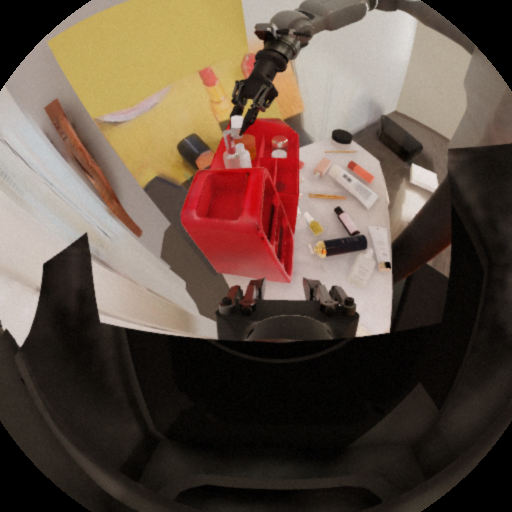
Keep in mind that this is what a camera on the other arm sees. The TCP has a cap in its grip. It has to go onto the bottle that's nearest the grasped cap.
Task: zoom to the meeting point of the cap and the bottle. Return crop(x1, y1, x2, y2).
crop(180, 80, 280, 180)
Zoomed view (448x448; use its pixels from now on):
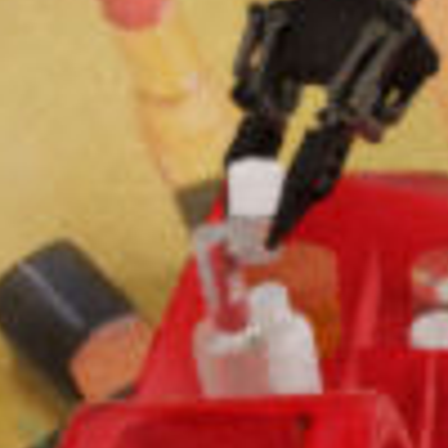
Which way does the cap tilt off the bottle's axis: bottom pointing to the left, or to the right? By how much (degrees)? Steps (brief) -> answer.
Bottom at (253, 255)
30 mm back along its center line: (255, 195)
If it were straight, that would be at (243, 201)
The difference has a component of 13.3 px to the right
At about 2.29 px/mm, that's 13.3 / 2.29 = 5.8 mm
Its top leans asin(5.8 / 30) = 11° that way, so its bottom points to the left
=> left, 11°
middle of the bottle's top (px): (265, 295)
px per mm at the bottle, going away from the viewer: 1.1
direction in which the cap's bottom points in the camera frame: [-0.07, 0.60, 0.80]
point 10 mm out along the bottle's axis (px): (262, 278)
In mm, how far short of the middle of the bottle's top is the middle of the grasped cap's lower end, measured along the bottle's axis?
Unclear from this far: probably 7 to 55 mm. A closer look would settle it.
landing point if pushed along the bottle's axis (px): (261, 297)
